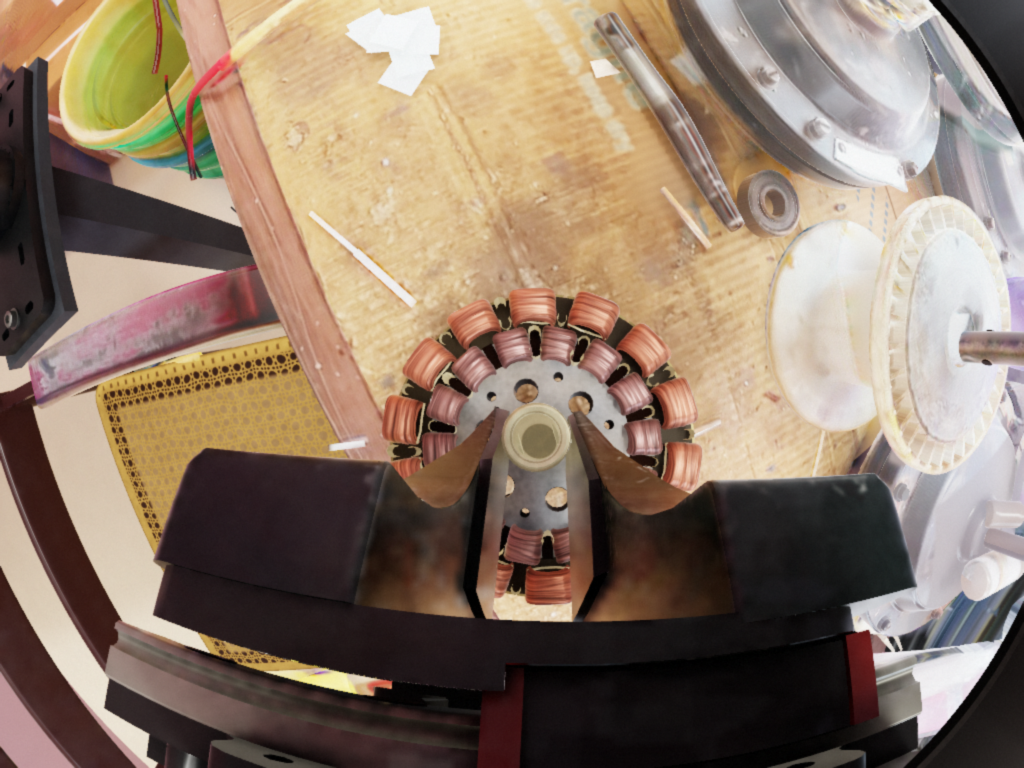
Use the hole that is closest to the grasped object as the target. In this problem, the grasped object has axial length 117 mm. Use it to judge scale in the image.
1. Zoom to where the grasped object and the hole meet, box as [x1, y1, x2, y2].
[884, 290, 1024, 430]
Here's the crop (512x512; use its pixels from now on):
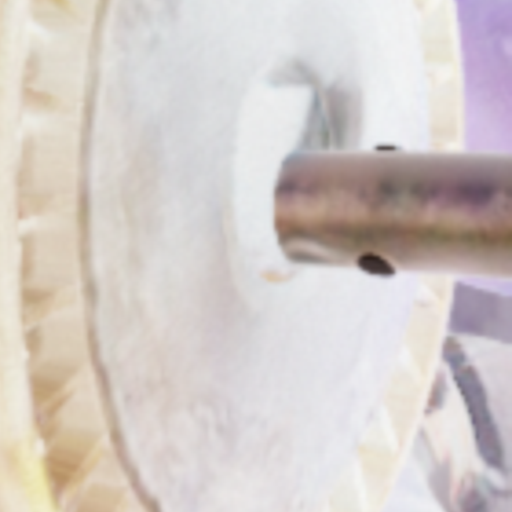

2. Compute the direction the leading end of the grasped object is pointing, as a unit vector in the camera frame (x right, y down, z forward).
[-0.11, -0.08, 0.99]

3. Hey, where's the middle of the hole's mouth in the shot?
x=285, y=173

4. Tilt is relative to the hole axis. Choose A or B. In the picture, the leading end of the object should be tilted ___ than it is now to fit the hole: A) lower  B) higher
B

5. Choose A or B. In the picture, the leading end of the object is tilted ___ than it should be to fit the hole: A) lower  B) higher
A

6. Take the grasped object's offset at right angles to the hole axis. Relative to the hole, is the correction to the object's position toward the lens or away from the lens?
Away from the lens

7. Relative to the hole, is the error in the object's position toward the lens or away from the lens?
Toward the lens

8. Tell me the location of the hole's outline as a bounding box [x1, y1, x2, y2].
[234, 61, 331, 284]

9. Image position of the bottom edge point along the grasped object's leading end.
x=293, y=265

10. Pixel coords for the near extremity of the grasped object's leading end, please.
x=271, y=204

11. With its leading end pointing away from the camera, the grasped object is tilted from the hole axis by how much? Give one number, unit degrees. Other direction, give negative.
-2

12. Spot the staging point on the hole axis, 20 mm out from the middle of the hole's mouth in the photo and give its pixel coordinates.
x=409, y=187

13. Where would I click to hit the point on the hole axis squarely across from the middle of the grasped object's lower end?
x=306, y=175

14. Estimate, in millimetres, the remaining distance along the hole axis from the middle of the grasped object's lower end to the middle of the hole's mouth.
3.5 mm

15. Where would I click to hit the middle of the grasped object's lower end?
x=295, y=207

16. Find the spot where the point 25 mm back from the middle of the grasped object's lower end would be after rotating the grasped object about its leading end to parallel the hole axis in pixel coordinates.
x=455, y=229

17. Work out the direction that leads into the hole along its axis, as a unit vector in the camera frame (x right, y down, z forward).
[-0.07, -0.15, 0.99]

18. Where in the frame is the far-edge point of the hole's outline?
x=331, y=179

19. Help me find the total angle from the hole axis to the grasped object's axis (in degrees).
5°
